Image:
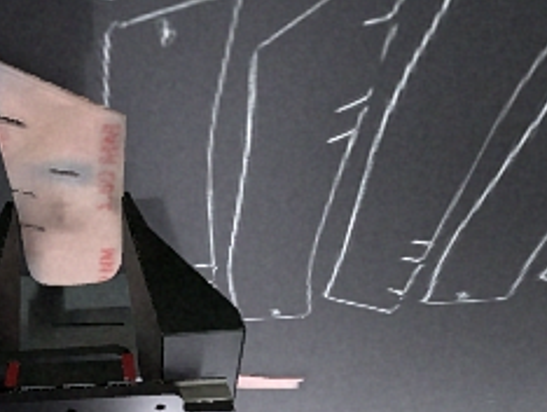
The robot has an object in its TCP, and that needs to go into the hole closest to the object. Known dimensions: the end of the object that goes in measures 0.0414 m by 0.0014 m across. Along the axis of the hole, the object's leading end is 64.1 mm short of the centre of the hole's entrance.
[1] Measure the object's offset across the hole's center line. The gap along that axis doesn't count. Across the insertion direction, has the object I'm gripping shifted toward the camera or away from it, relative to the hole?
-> It has shifted toward the camera.
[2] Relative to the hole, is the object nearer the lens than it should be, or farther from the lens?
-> Nearer
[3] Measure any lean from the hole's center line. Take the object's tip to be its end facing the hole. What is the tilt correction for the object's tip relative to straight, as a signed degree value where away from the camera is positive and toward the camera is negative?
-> +5°
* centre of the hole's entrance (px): (87,324)
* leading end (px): (78,283)
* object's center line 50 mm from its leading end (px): (61,200)
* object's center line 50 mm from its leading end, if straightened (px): (62,208)
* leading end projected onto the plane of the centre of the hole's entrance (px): (92,346)
